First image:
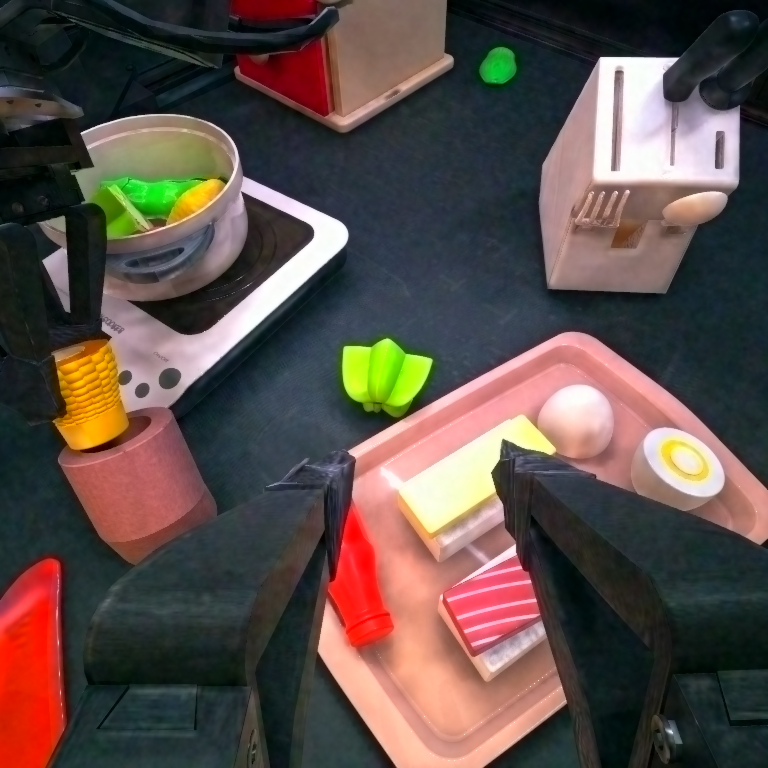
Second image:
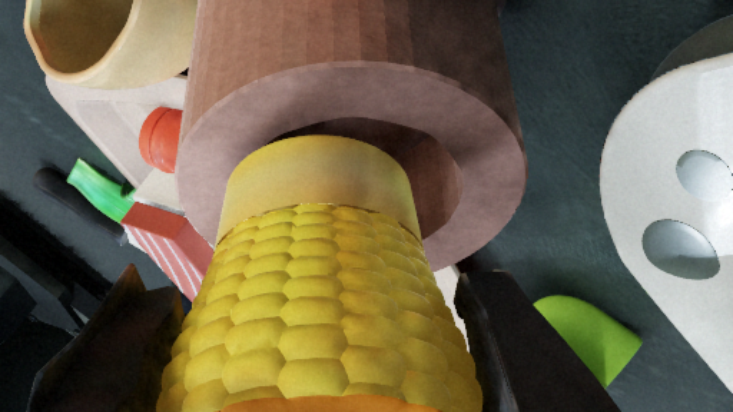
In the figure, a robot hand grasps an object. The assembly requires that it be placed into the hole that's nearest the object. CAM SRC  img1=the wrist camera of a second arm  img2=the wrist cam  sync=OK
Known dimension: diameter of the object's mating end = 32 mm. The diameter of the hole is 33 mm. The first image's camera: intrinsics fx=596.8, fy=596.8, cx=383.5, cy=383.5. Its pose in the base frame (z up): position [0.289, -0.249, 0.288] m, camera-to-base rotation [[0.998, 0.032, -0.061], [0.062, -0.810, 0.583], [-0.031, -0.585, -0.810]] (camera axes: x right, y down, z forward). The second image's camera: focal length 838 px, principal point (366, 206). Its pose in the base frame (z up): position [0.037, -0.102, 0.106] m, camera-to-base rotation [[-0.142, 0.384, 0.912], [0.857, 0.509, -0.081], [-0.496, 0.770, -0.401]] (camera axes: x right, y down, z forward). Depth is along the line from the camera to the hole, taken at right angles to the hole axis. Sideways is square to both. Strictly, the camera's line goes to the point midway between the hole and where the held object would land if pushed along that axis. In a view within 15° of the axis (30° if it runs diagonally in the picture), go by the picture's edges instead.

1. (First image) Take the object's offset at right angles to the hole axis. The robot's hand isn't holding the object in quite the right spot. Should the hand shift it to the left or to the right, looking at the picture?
It should shift it to the right.
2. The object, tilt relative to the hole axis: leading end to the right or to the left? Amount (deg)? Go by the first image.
left, 1°
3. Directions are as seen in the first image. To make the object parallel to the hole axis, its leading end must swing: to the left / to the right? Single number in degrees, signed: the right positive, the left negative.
1
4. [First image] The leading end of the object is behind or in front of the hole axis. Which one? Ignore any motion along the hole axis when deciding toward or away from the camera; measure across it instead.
in front
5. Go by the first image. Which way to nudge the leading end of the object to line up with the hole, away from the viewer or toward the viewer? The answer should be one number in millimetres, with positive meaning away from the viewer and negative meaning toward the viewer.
2.0
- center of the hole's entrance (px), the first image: (116, 433)
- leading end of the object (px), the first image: (100, 435)
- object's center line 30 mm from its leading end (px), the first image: (71, 375)
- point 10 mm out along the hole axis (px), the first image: (106, 414)
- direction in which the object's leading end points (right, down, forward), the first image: [0.24, 0.90, 0.38]
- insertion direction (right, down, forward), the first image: [0.26, 0.89, 0.38]
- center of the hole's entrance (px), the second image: (352, 194)
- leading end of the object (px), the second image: (319, 193)
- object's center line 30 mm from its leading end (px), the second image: (320, 389)
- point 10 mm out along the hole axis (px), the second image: (354, 250)
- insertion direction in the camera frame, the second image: [-0.04, -0.79, 0.61]
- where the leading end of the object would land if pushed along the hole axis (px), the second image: (319, 176)
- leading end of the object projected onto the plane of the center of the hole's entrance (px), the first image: (103, 441)
